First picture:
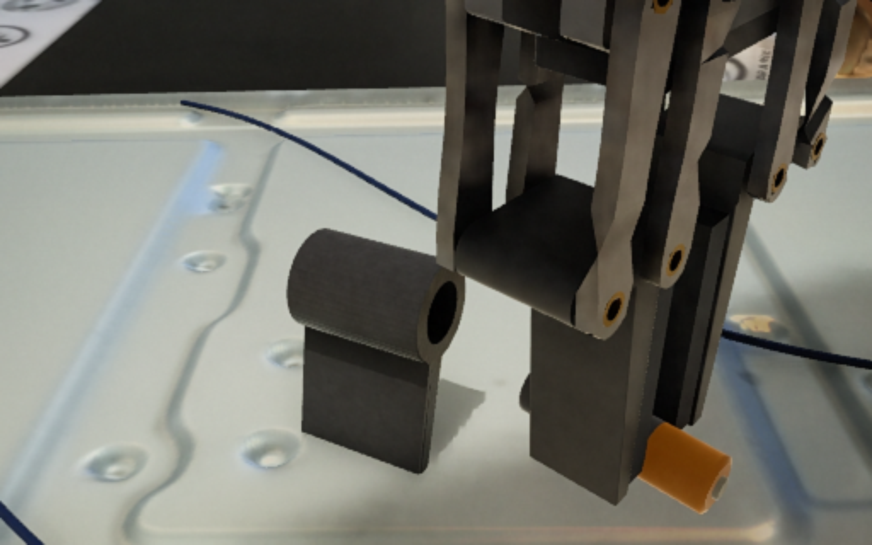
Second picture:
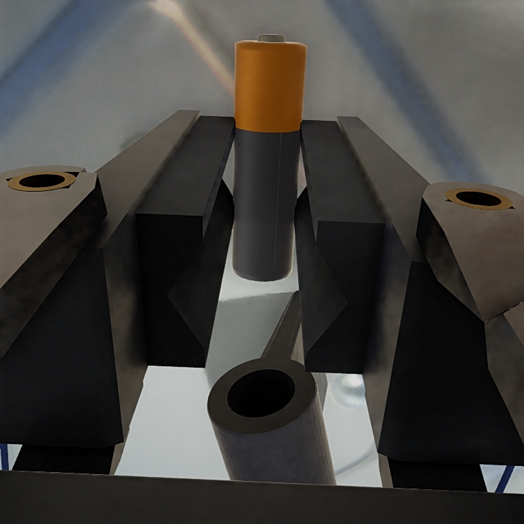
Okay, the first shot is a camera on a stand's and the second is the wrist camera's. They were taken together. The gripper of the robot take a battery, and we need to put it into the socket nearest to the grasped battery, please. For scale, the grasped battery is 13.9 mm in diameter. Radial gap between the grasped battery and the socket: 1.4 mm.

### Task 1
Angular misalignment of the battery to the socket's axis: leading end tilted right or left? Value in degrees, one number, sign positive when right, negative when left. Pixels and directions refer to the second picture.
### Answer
-14
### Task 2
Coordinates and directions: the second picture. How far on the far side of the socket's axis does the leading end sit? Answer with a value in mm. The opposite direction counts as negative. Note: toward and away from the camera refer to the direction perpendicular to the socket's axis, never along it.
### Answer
8
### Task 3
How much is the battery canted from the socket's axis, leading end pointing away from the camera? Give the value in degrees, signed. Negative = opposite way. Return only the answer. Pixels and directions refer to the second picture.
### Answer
-1
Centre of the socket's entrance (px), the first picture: [442, 312]
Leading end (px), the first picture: [533, 383]
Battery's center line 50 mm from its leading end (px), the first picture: [721, 488]
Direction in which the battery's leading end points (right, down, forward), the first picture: [-0.75, -0.39, 0.54]
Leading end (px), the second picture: [261, 271]
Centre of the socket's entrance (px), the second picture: [260, 392]
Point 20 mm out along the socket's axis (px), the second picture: [243, 324]
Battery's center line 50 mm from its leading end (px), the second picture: [271, 37]
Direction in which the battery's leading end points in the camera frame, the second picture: [-0.04, 0.91, 0.41]
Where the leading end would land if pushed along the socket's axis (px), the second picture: [283, 365]
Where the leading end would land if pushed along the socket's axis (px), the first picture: [432, 352]
